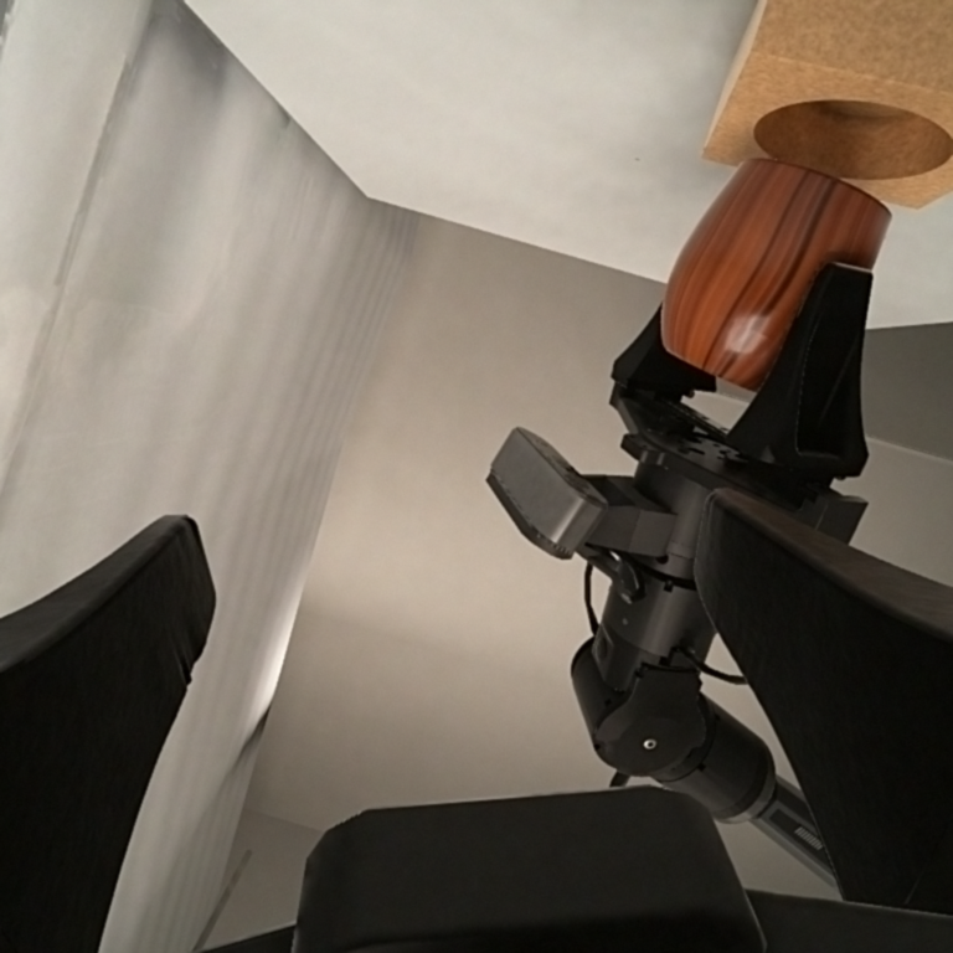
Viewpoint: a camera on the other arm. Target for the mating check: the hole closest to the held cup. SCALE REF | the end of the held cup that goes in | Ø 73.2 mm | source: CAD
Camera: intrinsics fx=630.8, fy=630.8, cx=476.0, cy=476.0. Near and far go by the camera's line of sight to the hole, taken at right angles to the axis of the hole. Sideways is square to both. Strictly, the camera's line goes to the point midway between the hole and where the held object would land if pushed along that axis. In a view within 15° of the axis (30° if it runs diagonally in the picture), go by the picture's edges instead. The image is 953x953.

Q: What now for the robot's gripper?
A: Swing the held cup's rear end 10.3° right and 6.7° to the near side, pivoting on its leading end. Shift the held cup 5.7 mm right and 5.4 mm to the far side. Then slide it straight in.

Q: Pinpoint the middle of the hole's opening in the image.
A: x=847, y=144

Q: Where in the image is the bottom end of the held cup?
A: x=814, y=189

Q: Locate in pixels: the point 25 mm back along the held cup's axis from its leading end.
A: x=781, y=249

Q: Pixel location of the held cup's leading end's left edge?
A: x=741, y=162

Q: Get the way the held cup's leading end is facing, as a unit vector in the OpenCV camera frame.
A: [0.38, -0.85, -0.35]

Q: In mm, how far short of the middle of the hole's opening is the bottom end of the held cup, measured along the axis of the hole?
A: 20.9 mm

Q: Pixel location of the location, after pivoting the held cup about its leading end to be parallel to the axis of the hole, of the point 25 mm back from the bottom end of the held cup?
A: x=792, y=251
